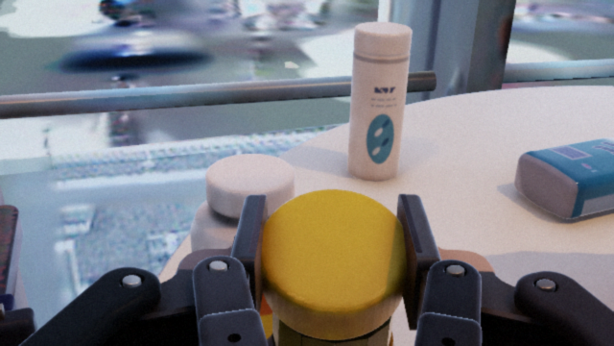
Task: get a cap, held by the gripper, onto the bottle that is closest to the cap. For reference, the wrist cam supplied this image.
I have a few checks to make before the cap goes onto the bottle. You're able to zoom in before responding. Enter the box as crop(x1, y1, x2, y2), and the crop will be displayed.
crop(200, 126, 420, 346)
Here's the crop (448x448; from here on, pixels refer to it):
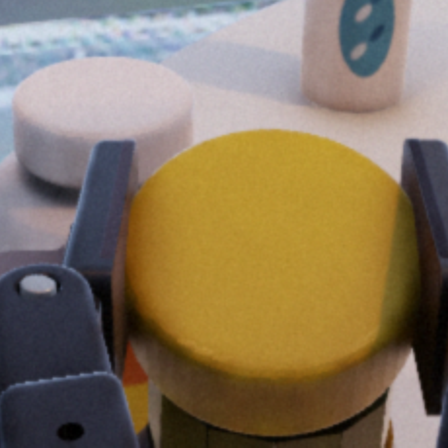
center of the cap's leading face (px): (269, 307)
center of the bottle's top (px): (272, 355)
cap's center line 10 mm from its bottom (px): (271, 266)
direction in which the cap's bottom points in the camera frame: [0.00, 0.69, 0.72]
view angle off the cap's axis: 34.1°
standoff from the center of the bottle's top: 8.3 mm
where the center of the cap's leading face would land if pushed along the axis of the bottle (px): (267, 353)
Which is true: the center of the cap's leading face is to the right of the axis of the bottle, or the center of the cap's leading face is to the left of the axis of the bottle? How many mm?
left, 0.7 mm
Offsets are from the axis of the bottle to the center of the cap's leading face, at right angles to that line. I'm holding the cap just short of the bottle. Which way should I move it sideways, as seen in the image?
Right.
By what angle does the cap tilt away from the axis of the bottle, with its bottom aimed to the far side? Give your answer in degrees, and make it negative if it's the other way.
19.9
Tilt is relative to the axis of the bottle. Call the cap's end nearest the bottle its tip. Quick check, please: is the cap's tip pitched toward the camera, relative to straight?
No
